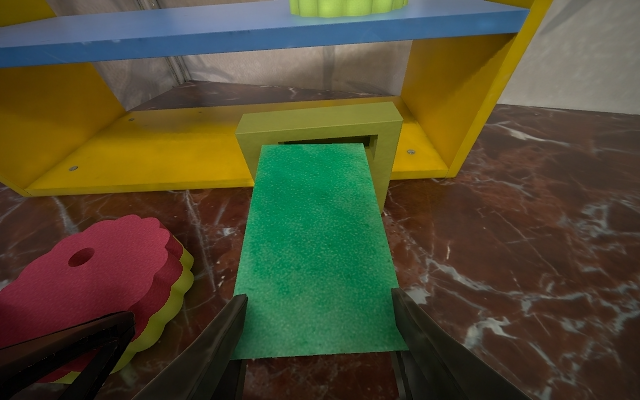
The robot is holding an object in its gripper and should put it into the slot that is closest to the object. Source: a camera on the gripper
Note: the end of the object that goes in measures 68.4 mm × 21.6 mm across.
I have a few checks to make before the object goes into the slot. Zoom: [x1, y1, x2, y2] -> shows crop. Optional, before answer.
[140, 80, 460, 400]
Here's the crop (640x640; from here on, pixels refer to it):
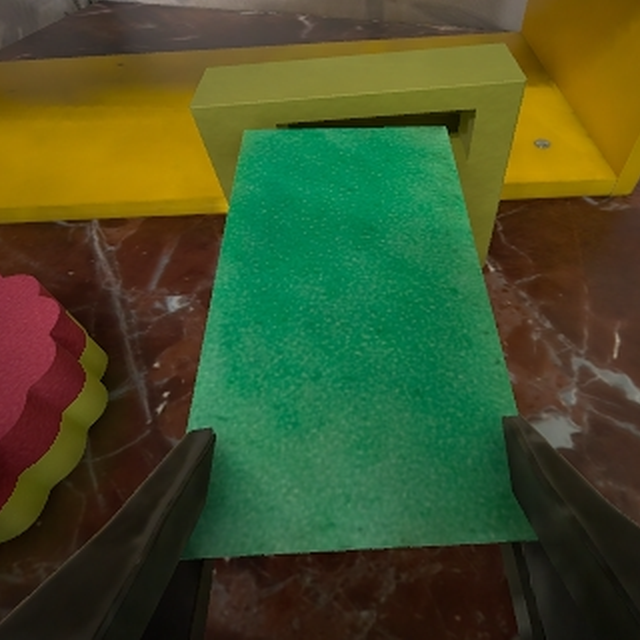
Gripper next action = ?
Swing the object's back end 6 deg to the near side, pivoting on its leading end. Turn it 4 deg counterclockwise, as seen from its back end. Move the object 11.1 mm right. Then slide it straight in.
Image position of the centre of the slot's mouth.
(376, 143)
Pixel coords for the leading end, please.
(346, 151)
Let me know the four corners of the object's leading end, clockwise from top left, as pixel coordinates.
(244, 129), (446, 125), (436, 171), (256, 175)
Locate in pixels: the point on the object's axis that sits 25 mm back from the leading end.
(348, 203)
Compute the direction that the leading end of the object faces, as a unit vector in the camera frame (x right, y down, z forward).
[-0.04, -0.80, 0.60]
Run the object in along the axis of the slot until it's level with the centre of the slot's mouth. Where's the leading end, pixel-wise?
(346, 145)
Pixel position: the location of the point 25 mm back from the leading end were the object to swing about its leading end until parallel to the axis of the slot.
(347, 197)
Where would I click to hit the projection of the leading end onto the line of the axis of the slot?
(377, 149)
